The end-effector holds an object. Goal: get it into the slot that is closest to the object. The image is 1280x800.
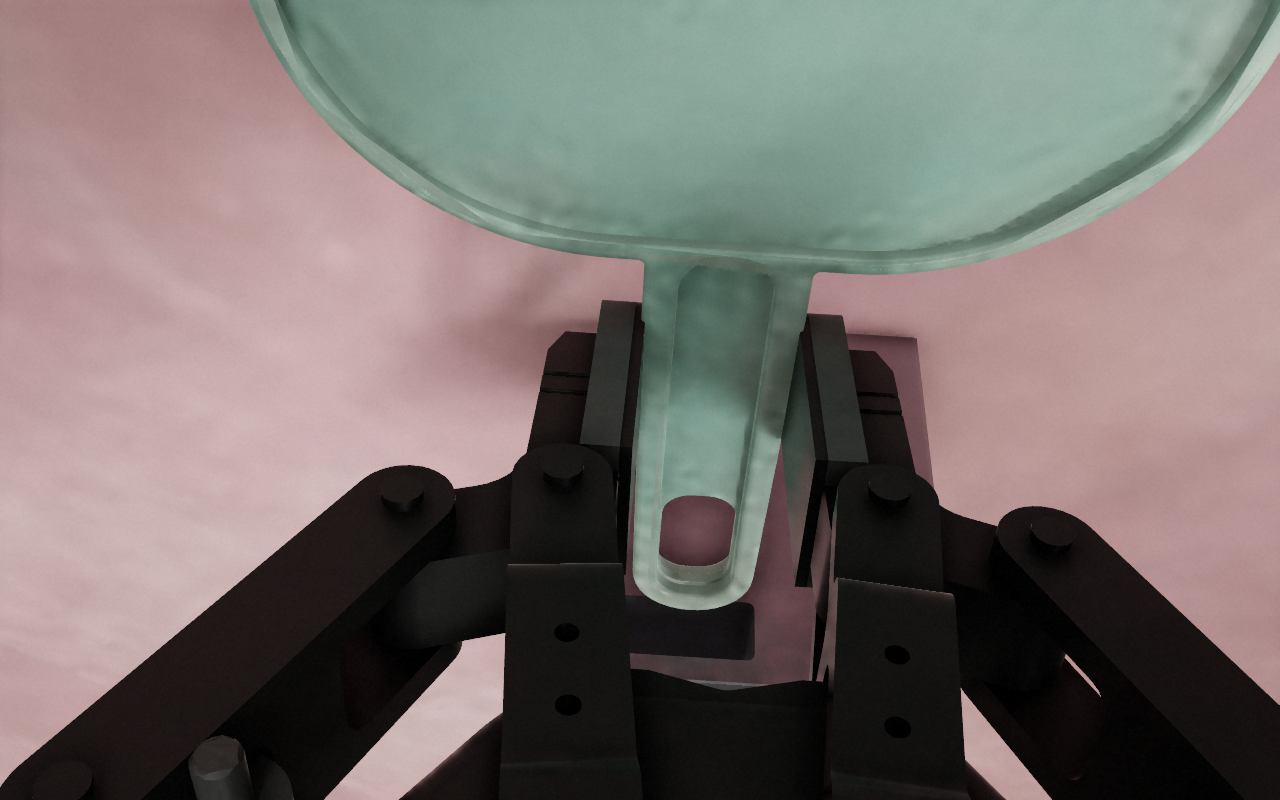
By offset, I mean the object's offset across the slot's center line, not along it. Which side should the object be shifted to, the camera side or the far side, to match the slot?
The camera side, 4.7 mm.
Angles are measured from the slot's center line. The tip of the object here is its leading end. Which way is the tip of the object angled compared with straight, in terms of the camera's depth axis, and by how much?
Toward the camera, 7°
